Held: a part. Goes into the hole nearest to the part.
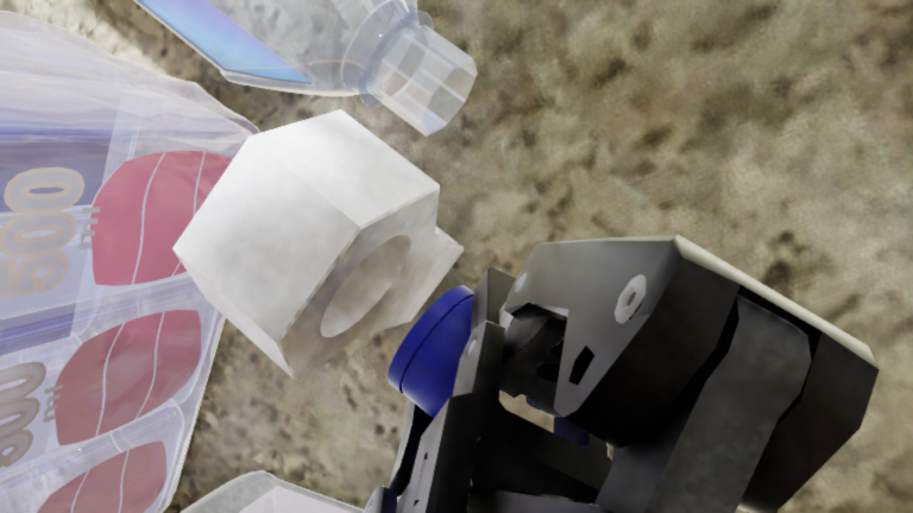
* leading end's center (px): (429, 335)
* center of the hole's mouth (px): (367, 286)
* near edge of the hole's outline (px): (351, 272)
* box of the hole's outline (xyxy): [320, 234, 410, 337]
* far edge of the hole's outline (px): (381, 297)
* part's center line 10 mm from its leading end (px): (458, 358)
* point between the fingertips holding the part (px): (478, 349)
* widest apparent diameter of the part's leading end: 122 px
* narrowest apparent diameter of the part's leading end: 33 px
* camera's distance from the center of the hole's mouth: 17.6 cm
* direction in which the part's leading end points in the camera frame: [-0.77, -0.56, 0.30]
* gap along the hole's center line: 20 mm
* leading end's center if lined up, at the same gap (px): (424, 334)
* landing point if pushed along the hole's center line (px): (373, 288)
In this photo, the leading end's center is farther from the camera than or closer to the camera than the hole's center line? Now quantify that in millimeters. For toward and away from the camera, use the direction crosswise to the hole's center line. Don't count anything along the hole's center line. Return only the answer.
farther, 5 mm
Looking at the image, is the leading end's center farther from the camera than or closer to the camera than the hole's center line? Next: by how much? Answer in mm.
farther, 5 mm
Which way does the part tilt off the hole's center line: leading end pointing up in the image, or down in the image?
down
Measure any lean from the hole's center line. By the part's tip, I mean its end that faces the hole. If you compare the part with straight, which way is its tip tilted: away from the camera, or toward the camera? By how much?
Away from the camera, 5 degrees
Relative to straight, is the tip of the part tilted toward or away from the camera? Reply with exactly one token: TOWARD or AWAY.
AWAY
